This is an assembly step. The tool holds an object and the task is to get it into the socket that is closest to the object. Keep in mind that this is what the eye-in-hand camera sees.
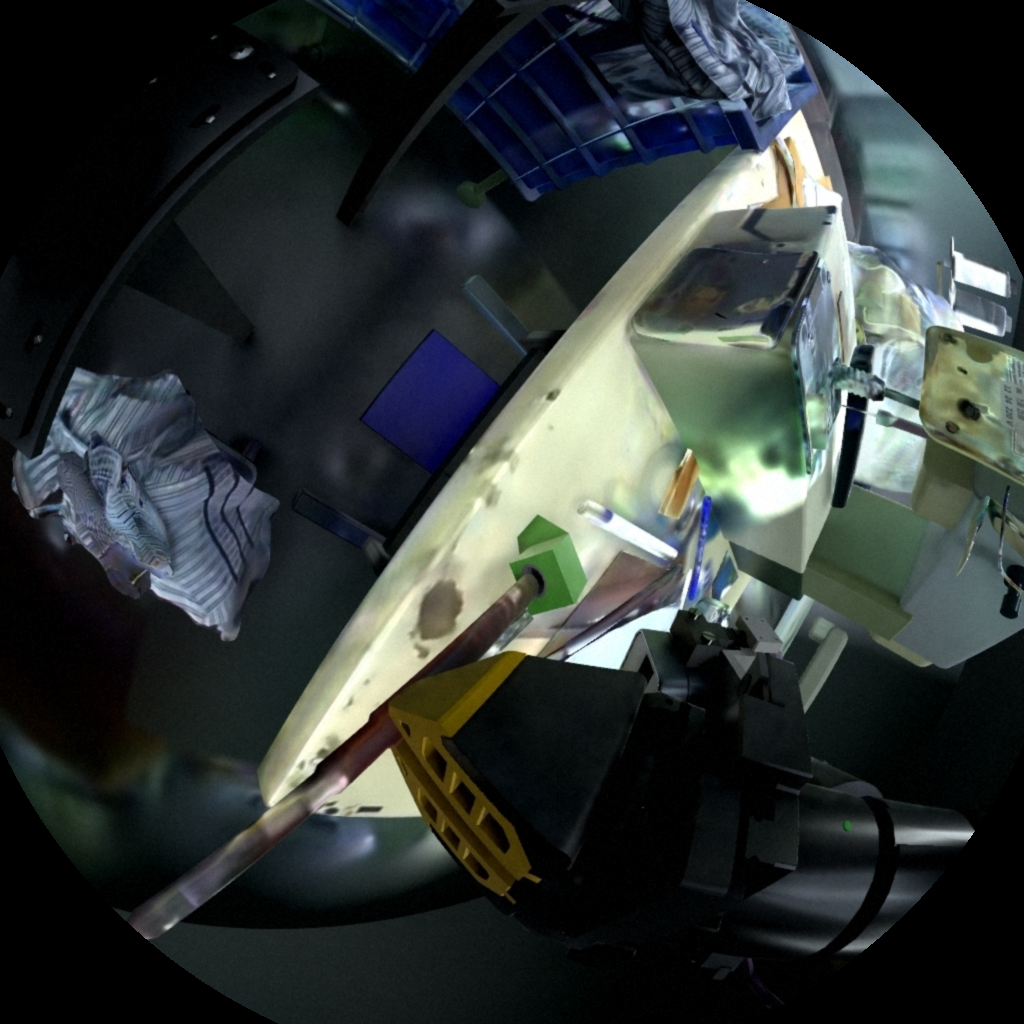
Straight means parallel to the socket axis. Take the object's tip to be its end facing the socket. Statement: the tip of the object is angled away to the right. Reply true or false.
true

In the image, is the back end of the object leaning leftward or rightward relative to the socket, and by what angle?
Leftward, 4°

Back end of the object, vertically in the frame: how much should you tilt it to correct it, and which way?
4°, up

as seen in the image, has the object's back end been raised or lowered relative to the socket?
it's been lowered.
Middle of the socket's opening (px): [533, 581]
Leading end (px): [532, 582]
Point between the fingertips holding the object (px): [402, 704]
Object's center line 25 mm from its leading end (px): [512, 603]
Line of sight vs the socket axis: 27 deg
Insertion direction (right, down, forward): [0.36, -0.17, 0.92]
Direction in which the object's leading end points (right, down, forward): [0.43, -0.24, 0.87]
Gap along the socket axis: 2.2 mm
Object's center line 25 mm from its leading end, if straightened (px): [515, 601]
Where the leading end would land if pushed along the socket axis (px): [534, 581]
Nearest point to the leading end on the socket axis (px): [532, 582]
